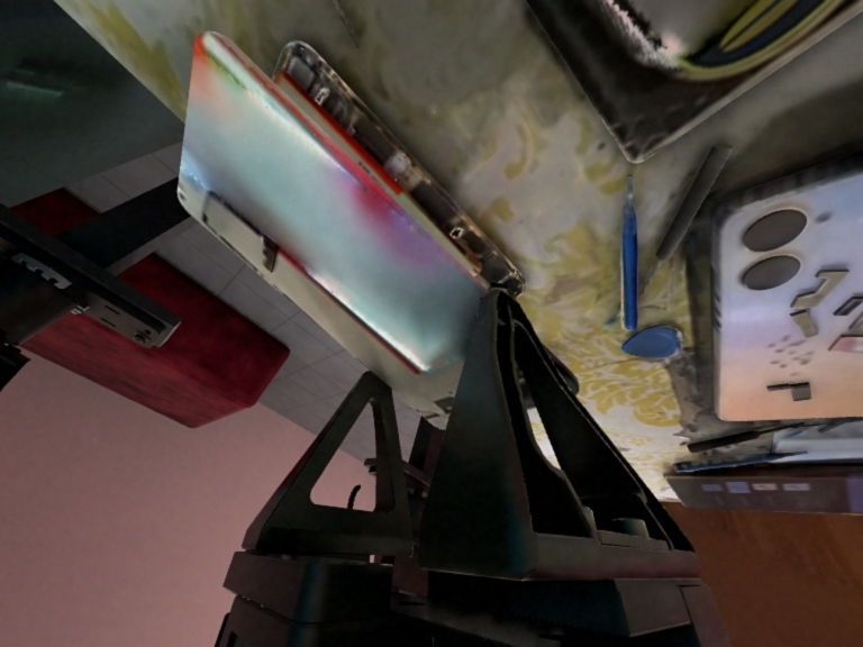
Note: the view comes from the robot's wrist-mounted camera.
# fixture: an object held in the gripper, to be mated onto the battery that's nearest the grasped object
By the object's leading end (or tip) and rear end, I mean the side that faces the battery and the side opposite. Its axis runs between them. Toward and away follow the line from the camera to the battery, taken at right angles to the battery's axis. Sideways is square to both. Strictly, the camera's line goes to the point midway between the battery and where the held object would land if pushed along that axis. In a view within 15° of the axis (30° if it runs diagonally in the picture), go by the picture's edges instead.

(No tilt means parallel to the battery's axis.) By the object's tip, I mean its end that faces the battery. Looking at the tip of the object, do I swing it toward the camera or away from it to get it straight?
Toward
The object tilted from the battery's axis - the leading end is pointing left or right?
right
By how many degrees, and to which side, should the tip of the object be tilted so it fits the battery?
9° to the left
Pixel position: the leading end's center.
(374, 287)
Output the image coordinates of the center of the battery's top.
(367, 215)
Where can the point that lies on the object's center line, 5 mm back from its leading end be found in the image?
(368, 294)
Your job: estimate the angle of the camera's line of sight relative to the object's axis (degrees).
43°
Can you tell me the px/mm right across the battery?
2.0
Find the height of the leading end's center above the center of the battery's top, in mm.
52.9 mm
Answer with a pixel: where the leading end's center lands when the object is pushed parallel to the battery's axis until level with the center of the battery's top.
(411, 223)
